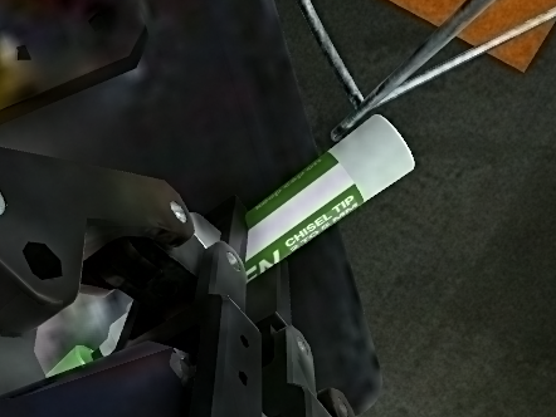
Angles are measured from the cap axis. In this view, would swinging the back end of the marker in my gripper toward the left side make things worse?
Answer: No

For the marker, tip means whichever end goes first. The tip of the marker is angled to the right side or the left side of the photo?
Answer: It is angled to the left side.

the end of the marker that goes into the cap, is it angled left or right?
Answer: left

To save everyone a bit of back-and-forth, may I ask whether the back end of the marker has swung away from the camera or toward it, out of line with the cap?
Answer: Toward

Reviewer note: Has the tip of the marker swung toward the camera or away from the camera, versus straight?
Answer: The tip has swung 8° away from the camera.

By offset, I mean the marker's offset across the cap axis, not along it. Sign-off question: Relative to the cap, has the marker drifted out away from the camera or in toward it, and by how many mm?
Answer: In toward the camera, 5.1 mm

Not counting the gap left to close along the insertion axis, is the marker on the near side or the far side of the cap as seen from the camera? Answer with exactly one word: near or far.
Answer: near
